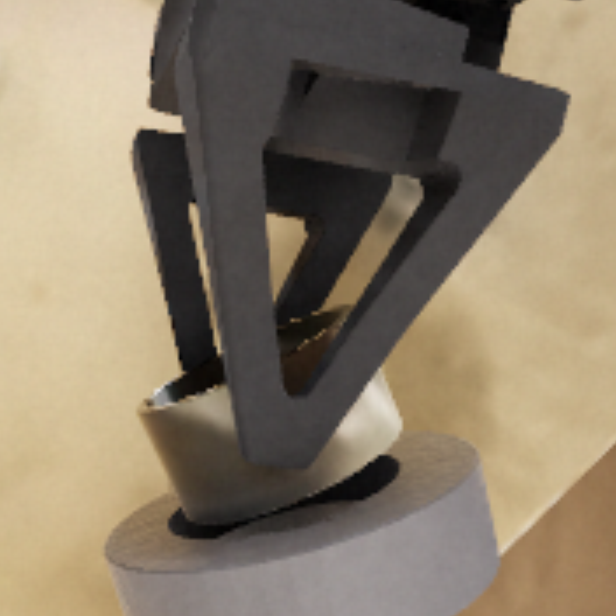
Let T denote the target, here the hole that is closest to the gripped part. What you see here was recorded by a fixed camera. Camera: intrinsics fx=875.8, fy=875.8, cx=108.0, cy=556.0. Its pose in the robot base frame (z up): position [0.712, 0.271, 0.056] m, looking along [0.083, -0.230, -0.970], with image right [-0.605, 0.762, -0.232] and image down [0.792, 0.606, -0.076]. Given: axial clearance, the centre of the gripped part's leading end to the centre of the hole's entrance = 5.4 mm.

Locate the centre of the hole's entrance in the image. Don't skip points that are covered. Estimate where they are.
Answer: (280, 493)
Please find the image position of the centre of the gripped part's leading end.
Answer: (289, 469)
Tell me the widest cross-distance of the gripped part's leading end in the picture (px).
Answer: 234 px
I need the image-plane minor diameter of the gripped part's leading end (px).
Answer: 60 px
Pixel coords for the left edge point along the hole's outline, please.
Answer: (167, 523)
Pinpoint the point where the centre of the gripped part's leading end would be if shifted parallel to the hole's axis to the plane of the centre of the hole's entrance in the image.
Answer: (295, 489)
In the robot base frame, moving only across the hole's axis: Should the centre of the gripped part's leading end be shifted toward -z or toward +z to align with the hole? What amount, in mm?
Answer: Hard to tell from this view: somewhere between 6 mm -z and 9 mm +z. A closer look or another angle would help.
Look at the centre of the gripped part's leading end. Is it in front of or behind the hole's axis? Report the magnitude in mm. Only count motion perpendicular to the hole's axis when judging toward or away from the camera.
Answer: Hard to tell from this view: probably between 3 mm in front and 12 mm behind. A closer look or another angle would help.
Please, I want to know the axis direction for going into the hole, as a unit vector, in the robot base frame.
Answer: [0.56, 0.72, -0.41]
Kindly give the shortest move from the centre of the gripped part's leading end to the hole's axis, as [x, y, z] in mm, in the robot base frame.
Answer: [2.8, -2.5, -0.5]
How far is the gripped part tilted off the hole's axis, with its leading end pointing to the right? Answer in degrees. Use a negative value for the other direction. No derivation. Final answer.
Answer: 9
